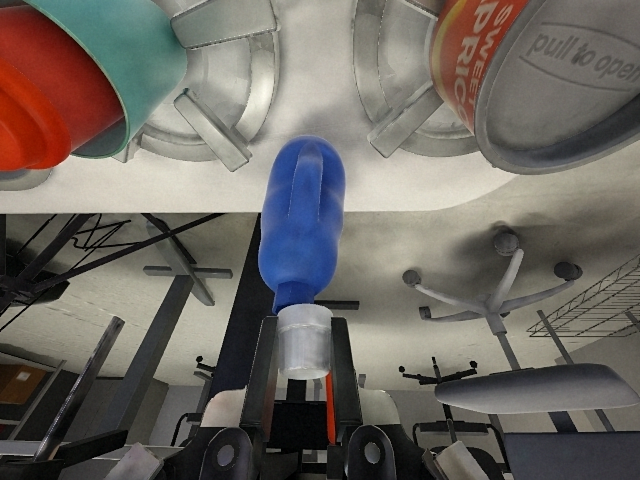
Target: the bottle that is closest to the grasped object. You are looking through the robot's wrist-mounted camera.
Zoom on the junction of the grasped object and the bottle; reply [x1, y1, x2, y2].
[240, 270, 380, 410]
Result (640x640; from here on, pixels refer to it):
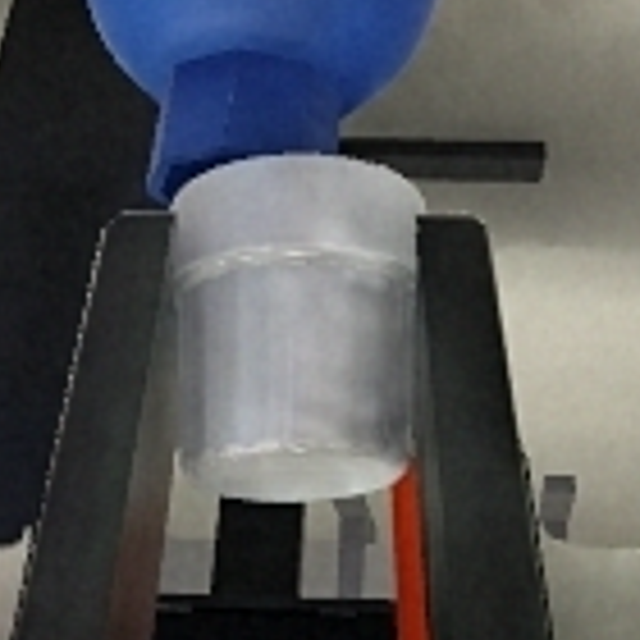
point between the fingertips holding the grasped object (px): (299,274)
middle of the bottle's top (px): (240,193)
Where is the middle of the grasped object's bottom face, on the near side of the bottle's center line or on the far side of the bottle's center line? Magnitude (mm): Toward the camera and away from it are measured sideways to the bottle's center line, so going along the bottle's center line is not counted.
near side, 4.9 mm
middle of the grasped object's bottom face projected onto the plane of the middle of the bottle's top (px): (301,176)
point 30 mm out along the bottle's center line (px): (203,530)
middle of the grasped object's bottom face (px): (298,208)
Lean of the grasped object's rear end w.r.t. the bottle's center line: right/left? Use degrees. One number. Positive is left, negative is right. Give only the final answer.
-3
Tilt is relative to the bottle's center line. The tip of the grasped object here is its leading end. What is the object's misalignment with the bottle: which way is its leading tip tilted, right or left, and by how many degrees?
Left, 3 degrees
